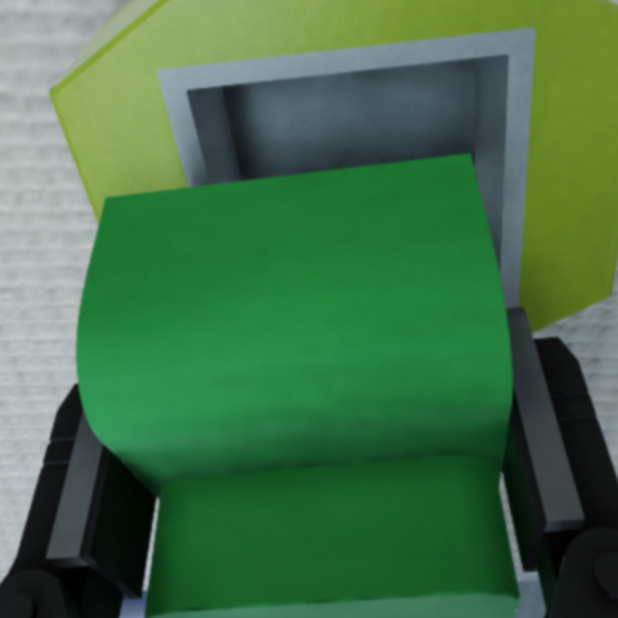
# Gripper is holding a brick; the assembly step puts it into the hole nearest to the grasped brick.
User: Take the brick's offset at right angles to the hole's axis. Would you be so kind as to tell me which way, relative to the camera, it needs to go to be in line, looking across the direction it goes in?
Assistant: Toward the camera
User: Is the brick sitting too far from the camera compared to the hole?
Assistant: Yes
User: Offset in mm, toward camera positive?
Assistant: -3.0 mm
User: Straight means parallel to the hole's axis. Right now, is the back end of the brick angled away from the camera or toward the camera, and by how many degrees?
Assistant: Away from the camera, 14.6 degrees
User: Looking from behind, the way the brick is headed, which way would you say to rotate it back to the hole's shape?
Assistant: Clockwise.
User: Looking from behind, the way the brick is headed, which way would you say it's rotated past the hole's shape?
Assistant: Counterclockwise.
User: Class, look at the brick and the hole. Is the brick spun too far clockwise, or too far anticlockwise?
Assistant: anticlockwise
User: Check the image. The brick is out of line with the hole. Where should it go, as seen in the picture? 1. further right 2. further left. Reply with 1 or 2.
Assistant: 1
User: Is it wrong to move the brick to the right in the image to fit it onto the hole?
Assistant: No
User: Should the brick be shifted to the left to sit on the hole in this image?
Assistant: No
